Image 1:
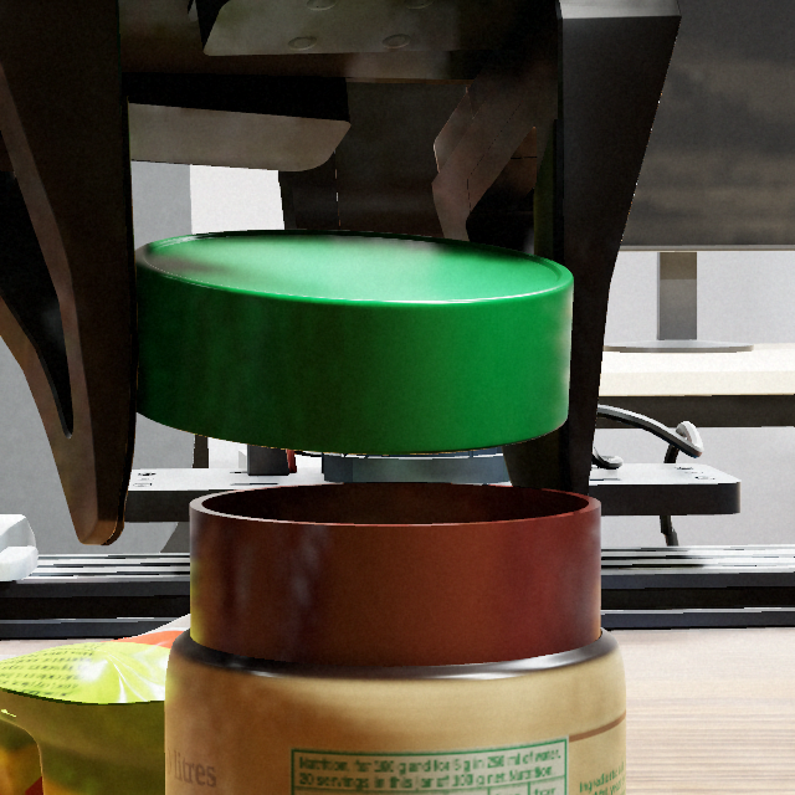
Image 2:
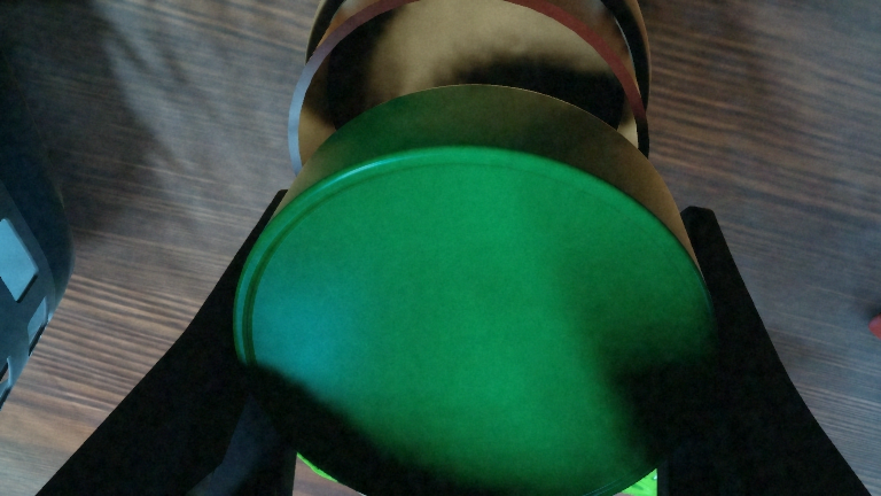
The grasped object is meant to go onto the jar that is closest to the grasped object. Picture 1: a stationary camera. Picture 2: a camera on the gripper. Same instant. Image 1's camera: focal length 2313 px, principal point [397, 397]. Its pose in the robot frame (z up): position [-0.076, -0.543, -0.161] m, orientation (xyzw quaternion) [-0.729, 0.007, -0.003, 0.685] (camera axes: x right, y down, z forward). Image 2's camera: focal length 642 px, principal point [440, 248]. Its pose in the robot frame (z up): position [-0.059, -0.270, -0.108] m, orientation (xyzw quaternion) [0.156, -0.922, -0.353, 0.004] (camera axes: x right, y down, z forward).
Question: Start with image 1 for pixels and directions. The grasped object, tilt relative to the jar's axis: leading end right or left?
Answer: Left

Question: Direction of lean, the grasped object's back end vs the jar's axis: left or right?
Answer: Right

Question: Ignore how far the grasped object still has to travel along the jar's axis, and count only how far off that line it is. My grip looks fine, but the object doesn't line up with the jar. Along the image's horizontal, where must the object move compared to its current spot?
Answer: To the right of it.

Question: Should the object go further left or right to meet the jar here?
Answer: right

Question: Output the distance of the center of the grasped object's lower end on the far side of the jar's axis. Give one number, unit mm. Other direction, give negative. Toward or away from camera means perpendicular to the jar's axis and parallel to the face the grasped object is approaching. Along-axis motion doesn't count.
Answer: 11.8

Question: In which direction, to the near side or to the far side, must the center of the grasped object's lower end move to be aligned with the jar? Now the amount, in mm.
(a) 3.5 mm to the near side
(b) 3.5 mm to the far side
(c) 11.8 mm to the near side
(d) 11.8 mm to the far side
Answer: c

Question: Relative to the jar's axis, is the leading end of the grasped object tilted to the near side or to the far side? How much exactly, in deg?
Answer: 8.8° to the far side

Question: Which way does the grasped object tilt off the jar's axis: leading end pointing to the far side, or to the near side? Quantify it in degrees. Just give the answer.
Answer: 8.8° to the far side
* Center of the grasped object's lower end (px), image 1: [346, 401]
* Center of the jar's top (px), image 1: [395, 501]
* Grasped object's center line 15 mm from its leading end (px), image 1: [350, 302]
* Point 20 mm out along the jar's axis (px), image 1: [395, 362]
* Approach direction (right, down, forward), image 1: [0.00, 1.00, 0.06]
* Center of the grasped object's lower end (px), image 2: [475, 283]
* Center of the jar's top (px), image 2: [463, 166]
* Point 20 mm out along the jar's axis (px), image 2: [452, 244]
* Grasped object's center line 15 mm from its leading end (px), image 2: [469, 342]
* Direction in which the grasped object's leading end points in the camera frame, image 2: [0.11, -0.52, 0.85]
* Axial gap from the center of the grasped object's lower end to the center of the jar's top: 13.6 mm
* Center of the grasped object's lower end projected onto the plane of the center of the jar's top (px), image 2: [480, 230]
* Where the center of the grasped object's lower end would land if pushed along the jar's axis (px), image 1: [346, 493]

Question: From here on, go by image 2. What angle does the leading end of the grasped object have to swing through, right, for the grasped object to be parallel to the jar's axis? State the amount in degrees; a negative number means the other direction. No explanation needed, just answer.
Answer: -0.8
